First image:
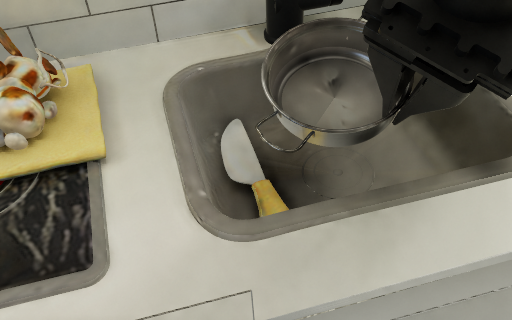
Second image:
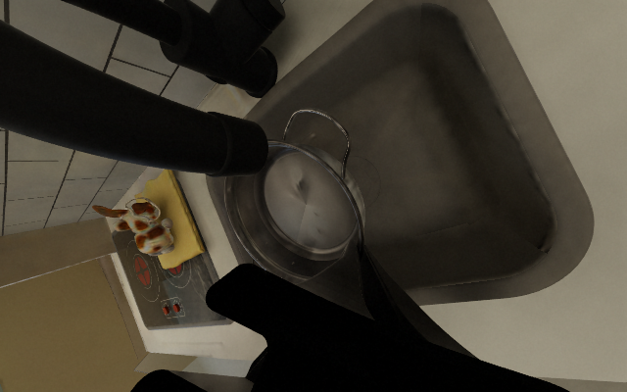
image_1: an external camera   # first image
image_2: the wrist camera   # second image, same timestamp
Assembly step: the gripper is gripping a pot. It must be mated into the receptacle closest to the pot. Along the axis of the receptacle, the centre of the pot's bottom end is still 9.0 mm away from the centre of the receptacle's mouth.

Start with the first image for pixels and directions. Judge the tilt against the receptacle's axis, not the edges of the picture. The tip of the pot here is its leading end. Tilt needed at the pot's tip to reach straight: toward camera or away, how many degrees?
Toward, 13°

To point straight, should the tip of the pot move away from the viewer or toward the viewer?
toward

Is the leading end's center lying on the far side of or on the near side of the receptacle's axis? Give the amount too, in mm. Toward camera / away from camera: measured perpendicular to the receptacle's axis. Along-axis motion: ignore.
near side, 4.7 mm

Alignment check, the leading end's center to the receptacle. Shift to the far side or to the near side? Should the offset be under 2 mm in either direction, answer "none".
far side
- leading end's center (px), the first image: (334, 99)
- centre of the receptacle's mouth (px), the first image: (340, 105)
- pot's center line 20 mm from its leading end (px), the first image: (335, 80)
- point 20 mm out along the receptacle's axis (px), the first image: (342, 82)
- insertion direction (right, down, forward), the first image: [0.04, 0.70, 0.71]
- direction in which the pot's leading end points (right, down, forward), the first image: [0.08, 0.53, 0.84]
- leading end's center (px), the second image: (306, 204)
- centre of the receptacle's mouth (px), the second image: (318, 196)
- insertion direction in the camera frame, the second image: [0.48, -0.16, 0.86]
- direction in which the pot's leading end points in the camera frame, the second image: [0.46, -0.37, 0.80]
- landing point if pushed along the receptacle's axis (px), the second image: (312, 201)
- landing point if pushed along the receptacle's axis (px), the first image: (333, 108)
